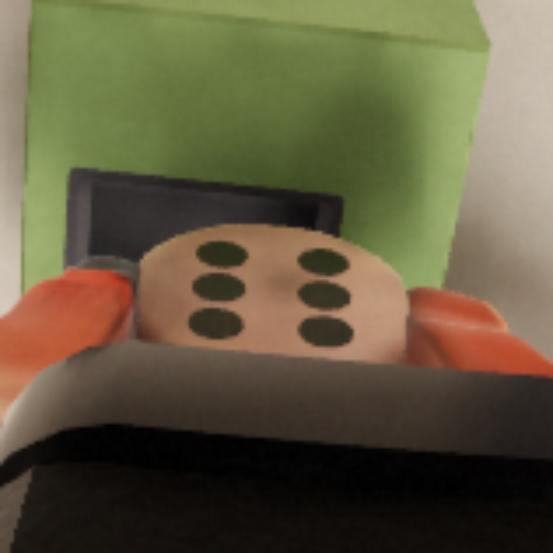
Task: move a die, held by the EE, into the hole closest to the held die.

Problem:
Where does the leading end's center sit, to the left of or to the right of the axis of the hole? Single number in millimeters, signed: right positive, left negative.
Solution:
8
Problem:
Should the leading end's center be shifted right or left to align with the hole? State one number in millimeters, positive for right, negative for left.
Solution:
-8
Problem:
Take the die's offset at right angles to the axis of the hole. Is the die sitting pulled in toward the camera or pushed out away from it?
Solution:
Pulled in toward the camera, 4 mm.
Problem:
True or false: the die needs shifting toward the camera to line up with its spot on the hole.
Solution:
False
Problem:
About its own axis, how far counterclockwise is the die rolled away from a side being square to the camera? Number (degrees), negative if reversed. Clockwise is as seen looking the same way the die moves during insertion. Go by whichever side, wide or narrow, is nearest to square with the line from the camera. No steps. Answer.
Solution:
-3
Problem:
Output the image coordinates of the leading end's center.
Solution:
[263, 331]
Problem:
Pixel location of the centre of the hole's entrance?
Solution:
[194, 302]
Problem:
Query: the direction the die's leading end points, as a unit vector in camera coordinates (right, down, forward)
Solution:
[0.02, -0.46, 0.89]
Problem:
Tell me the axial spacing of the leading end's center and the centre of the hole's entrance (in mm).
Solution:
11 mm
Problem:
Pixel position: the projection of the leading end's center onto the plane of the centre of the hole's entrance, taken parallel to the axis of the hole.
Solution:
[264, 281]
